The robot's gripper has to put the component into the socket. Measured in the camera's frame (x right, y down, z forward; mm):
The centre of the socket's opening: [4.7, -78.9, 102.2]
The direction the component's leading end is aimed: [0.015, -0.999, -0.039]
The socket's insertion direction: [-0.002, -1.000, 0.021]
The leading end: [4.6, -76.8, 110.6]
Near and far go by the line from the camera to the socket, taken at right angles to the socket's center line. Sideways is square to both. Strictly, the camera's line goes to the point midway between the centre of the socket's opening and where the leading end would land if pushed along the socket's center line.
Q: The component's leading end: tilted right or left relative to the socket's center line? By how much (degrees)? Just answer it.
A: Right, 1 degree

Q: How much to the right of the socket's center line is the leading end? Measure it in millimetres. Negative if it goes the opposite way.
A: -0.5

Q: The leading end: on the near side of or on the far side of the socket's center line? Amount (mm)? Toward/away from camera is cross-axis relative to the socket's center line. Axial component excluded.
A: Far side, 8.4 mm

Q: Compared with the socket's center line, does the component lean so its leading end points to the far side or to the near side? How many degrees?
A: Near side, 3 degrees
